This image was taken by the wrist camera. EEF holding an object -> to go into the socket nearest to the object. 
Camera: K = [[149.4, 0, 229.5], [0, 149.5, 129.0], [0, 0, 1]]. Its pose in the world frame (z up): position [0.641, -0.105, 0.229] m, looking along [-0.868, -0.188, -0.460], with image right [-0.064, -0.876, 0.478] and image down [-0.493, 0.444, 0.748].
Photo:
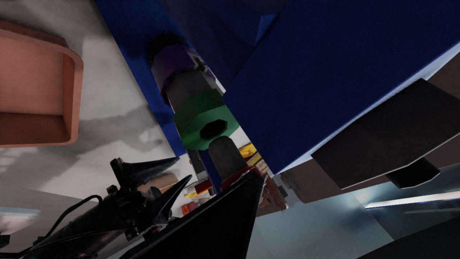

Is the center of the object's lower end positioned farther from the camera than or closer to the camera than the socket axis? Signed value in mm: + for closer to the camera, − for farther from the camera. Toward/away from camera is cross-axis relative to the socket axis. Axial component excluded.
-2.4
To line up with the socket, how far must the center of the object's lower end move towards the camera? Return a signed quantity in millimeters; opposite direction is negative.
2.4
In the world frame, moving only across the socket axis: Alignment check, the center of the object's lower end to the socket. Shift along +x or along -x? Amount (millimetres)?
+x, 2.5 mm
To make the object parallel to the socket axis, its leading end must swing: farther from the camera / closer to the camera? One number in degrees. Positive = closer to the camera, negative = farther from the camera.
-1
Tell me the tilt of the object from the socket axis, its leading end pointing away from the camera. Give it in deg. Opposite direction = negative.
-1
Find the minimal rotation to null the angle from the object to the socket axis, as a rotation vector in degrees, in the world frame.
[0, 1, 0]
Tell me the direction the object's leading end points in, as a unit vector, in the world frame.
[0.01, 0.01, -1.00]
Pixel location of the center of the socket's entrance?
(213, 130)
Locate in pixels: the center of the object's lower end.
(218, 142)
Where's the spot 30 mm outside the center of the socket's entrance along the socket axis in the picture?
(228, 155)
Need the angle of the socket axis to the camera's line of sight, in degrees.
60°
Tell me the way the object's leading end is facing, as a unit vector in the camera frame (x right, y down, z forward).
[-0.48, -0.75, 0.45]
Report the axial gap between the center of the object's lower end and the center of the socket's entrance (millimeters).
12.7 mm
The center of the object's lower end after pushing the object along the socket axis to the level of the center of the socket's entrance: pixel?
(212, 132)
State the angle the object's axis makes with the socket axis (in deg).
1°
